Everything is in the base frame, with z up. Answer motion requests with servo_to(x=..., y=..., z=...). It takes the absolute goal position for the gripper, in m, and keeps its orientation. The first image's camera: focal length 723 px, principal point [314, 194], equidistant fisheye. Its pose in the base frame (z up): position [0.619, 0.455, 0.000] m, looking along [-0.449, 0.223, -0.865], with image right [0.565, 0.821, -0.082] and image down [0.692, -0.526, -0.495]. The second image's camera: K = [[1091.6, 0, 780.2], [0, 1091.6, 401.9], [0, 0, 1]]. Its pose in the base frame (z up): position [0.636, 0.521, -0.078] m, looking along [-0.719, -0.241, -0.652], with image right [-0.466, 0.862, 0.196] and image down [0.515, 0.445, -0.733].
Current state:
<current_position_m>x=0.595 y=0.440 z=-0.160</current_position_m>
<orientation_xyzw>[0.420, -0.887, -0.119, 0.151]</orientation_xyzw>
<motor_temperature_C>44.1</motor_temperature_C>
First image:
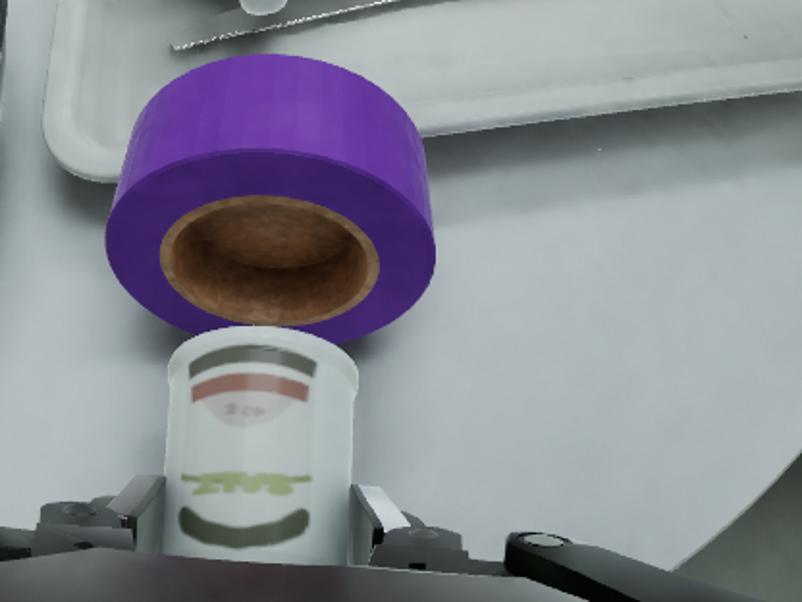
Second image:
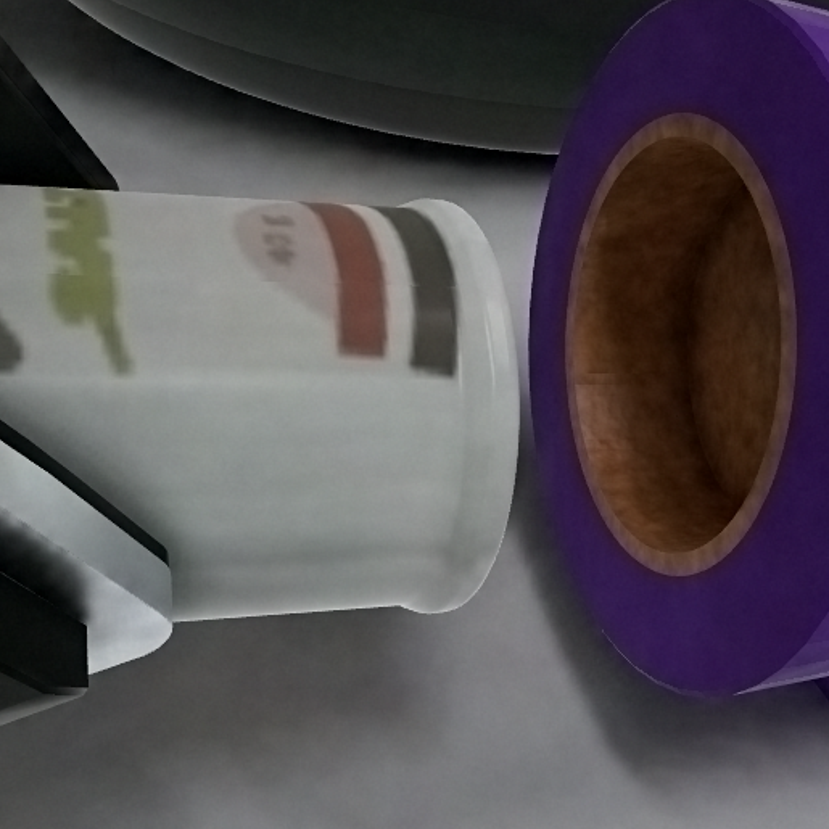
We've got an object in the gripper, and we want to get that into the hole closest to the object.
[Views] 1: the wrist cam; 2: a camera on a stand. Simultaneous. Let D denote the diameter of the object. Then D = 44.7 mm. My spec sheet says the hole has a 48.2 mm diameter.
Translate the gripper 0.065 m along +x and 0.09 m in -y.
servo_to(x=0.660, y=0.350, z=-0.160)
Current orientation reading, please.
[0.420, -0.887, -0.119, 0.151]
